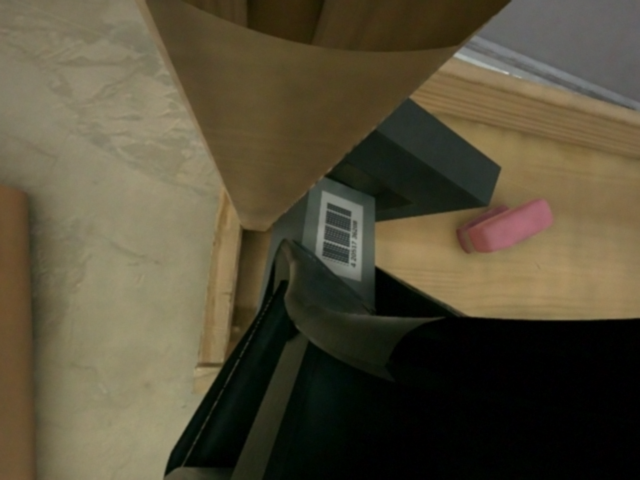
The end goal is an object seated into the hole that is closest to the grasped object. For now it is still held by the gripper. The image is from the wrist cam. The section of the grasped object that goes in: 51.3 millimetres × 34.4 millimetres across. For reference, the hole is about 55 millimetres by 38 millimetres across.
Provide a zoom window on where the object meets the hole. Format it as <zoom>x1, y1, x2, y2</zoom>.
<zoom>230, 60, 460, 290</zoom>
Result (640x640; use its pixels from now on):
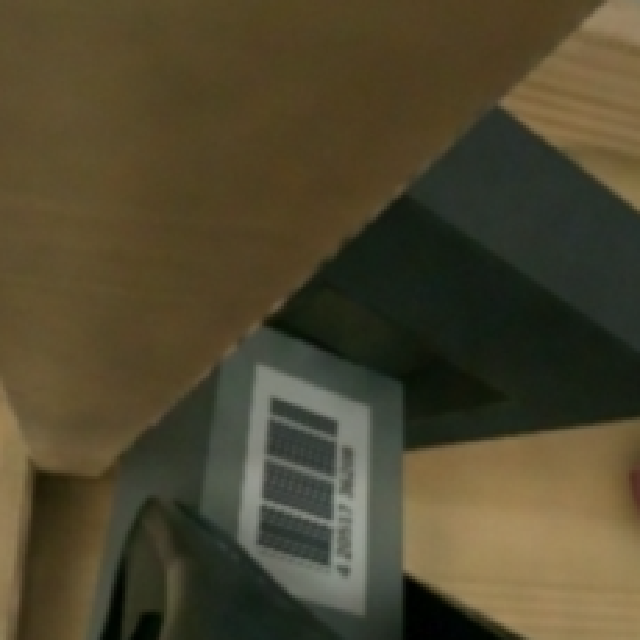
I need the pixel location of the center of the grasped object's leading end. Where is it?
(250, 420)
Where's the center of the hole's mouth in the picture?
(348, 373)
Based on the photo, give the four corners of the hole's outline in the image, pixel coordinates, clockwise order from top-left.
(221, 353), (329, 286), (513, 399), (362, 431)
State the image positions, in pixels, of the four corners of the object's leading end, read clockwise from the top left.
(230, 306), (404, 382), (264, 501), (121, 452)
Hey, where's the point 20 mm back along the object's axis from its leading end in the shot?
(240, 510)
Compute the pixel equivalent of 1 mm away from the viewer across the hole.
1.8
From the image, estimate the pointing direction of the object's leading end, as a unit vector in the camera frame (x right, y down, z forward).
[0.09, -0.86, 0.50]
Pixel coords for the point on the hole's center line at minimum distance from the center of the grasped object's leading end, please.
(316, 448)
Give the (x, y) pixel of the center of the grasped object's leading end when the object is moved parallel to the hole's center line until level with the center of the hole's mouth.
(283, 345)
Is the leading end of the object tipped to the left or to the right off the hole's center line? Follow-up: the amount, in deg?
left, 15 deg
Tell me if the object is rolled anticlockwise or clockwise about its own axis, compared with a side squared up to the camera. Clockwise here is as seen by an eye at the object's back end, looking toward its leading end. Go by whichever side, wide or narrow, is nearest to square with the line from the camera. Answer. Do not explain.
clockwise
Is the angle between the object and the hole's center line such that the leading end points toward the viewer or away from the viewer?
away
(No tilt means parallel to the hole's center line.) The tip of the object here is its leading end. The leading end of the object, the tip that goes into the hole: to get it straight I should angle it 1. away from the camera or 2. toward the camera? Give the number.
2
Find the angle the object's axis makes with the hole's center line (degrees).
27 deg
